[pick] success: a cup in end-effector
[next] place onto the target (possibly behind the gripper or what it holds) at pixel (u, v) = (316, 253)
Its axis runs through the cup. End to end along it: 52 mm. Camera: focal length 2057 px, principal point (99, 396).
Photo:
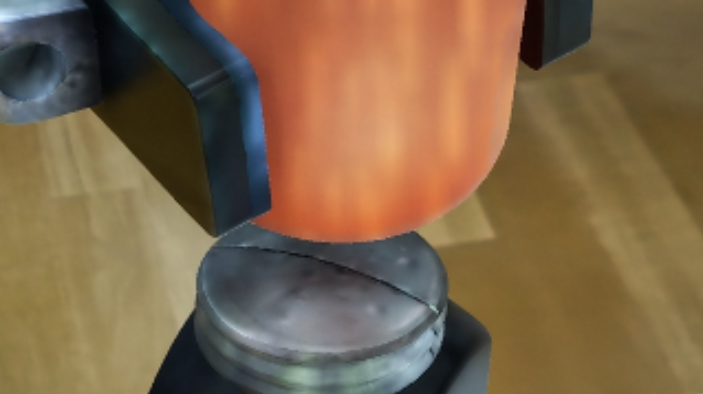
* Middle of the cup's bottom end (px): (330, 93)
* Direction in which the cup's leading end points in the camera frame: [-0.01, 0.45, 0.89]
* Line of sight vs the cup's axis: 35 deg
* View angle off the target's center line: 54 deg
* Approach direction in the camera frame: [0.07, 0.77, 0.64]
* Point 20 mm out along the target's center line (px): (316, 113)
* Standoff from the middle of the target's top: 23.4 mm
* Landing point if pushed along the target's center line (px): (329, 258)

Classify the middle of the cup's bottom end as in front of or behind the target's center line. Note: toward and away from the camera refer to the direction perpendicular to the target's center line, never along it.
In front

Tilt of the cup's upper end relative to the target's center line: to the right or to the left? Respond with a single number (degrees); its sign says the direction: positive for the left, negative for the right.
-6

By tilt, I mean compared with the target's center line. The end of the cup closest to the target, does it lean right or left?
It leans left.

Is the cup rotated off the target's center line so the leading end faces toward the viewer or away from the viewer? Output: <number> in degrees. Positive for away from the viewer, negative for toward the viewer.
23

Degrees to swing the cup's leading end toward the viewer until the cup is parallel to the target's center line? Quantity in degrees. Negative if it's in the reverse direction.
23
